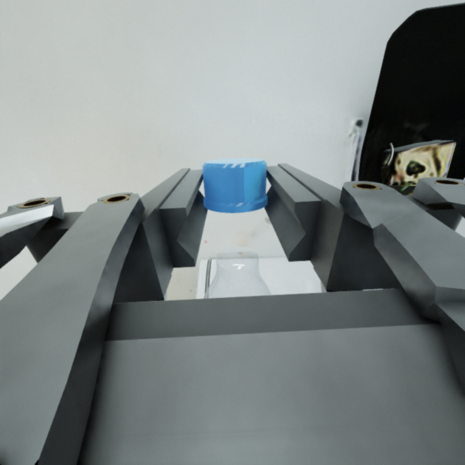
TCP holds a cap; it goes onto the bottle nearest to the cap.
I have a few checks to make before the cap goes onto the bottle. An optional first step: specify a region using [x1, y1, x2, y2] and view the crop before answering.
[140, 110, 340, 310]
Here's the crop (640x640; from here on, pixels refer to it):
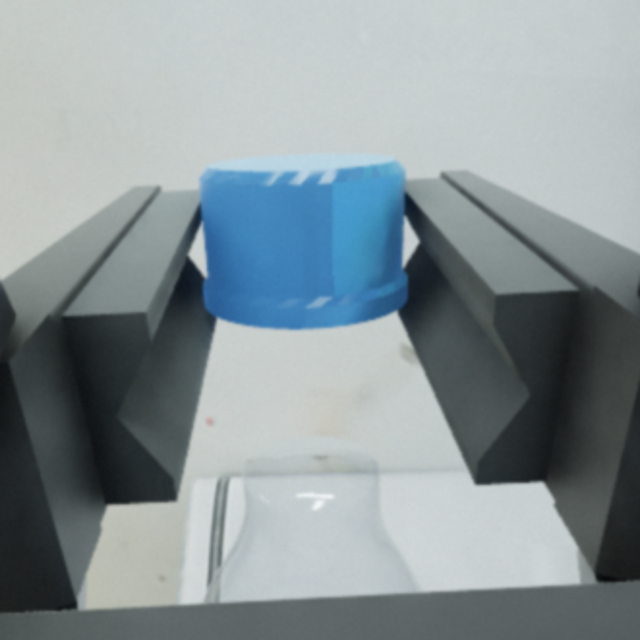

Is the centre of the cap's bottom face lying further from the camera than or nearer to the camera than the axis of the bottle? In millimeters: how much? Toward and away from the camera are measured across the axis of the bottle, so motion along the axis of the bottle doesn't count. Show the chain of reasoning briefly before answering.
Lower end at (305, 297), bottle at (310, 468)
Gap along the axis ≈ 33.9 mm
Pushed straight on, it lands at (311, 475)
Its miss has a component of 6.8 px nearer to the camera
Scale that way ≈ 2.86 px/mm
Offset = 6.8 / 2.86 = 2.4 mm
So: 2.4 mm nearer

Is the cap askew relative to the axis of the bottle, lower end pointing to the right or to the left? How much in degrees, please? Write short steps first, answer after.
Lower end at (305, 297)
20 mm back along its center line: (301, 167)
If it were straight, that would be at (301, 167)
The difference has a component of 0.2 px to the left
At about 6.67 px/mm, that's 0.2 / 6.67 = 0.0 mm
Its back end leans asin(0.0 / 20) = 0° that way
So: 0°
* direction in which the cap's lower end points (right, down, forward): [0.04, 0.91, 0.41]
